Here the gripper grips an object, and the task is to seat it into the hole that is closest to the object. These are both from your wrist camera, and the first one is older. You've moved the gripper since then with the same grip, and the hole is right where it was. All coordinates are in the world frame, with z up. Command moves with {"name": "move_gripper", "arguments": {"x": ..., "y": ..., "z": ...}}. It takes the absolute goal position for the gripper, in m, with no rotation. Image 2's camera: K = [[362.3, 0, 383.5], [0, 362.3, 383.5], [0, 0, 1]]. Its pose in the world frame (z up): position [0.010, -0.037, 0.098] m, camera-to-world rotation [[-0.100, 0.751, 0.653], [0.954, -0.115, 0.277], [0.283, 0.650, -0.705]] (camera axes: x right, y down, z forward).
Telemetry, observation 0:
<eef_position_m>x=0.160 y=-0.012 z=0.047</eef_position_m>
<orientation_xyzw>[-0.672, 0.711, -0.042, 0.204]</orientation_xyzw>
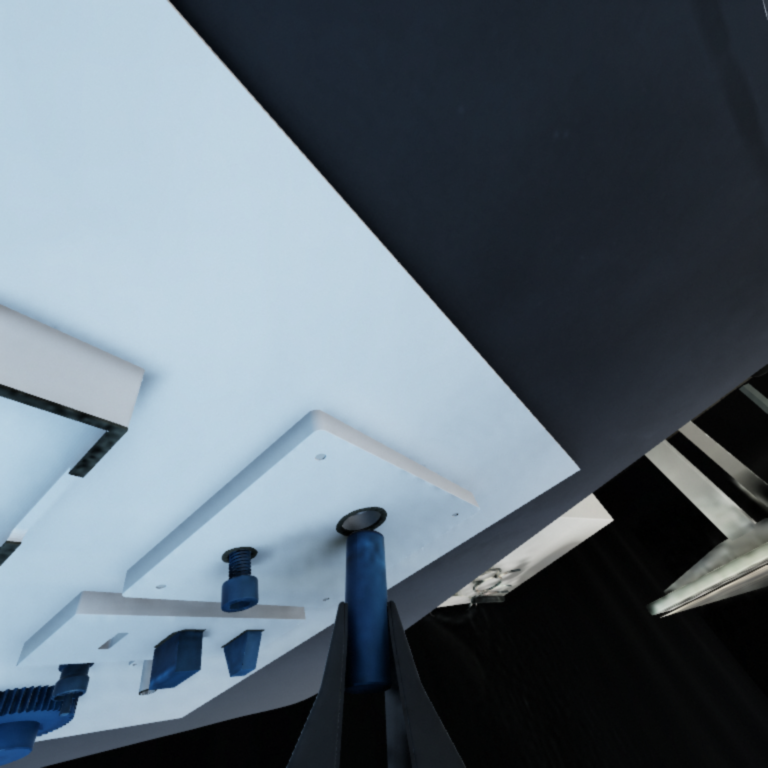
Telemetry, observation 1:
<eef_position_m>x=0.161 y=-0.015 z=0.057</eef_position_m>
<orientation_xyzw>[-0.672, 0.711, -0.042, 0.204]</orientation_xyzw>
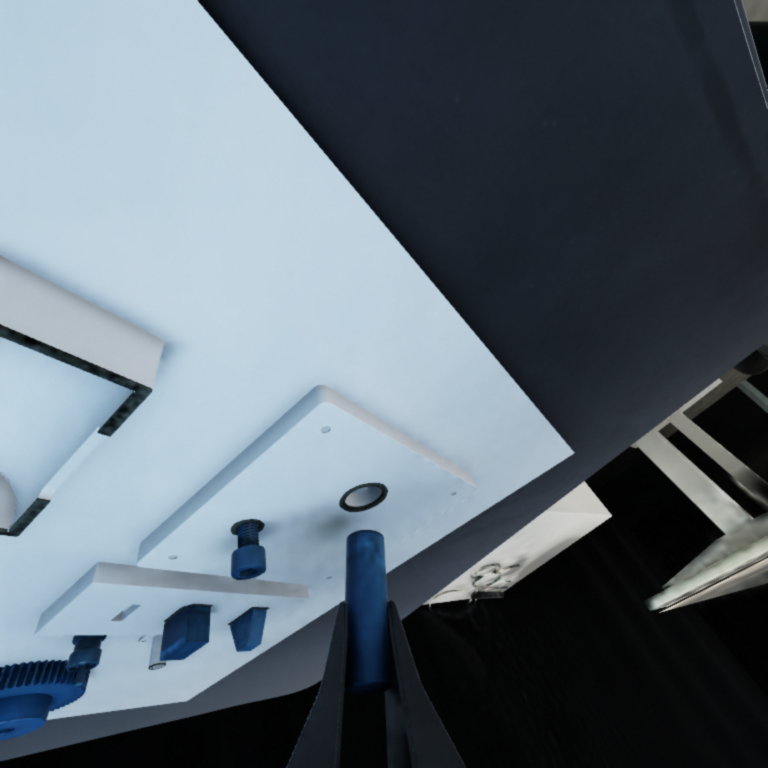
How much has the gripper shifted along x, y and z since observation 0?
x=0.001 y=-0.003 z=0.010
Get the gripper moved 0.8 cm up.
{"name": "move_gripper", "arguments": {"x": 0.161, "y": -0.015, "z": 0.065}}
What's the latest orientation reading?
[-0.672, 0.711, -0.042, 0.204]
